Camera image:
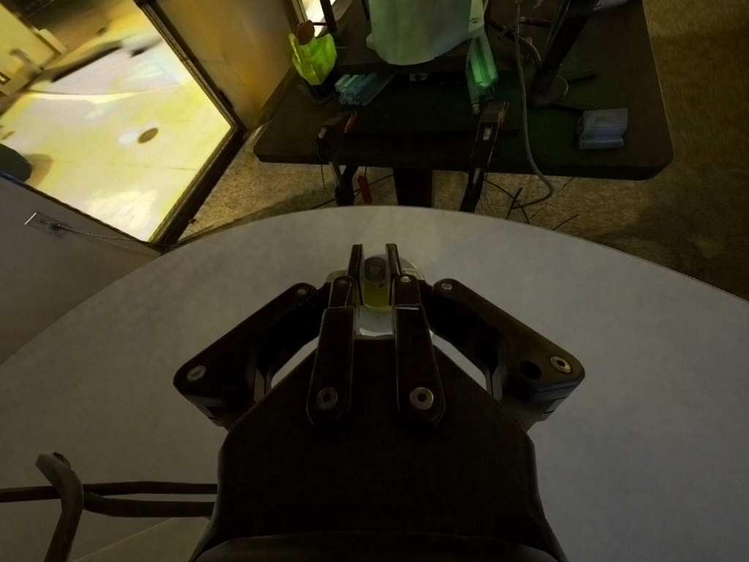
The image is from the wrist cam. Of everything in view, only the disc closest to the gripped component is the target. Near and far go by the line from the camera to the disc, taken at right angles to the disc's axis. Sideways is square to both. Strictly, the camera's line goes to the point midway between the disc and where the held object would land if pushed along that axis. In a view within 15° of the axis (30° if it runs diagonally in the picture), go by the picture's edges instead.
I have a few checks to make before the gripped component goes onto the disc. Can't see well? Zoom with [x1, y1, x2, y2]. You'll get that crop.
[320, 230, 420, 330]
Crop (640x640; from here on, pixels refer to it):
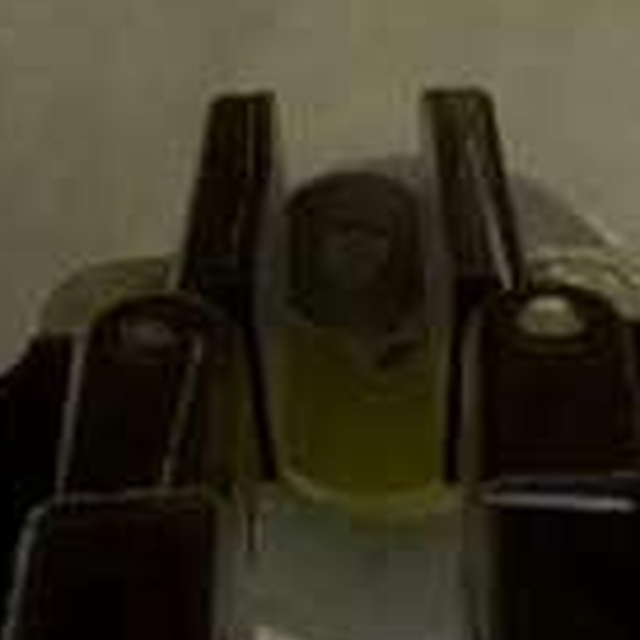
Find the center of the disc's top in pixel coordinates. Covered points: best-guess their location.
(384, 336)
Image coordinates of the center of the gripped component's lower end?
(354, 258)
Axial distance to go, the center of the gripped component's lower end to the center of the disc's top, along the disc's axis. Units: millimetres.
7.2 mm
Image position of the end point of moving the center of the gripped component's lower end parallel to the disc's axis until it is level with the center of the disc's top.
(367, 286)
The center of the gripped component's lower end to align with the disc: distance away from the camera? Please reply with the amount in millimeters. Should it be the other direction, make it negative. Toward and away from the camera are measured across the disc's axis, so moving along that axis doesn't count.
-6.6
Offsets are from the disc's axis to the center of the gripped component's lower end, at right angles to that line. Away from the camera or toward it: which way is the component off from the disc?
away
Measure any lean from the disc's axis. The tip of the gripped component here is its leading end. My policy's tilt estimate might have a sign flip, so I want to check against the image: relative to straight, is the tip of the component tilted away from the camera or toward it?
The tip is tilted away from the camera.
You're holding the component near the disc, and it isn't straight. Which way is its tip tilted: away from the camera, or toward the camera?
away
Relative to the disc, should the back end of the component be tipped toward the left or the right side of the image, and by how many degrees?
Toward the left side, 9 degrees
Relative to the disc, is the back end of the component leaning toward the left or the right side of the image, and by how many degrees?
Toward the right side, 9 degrees
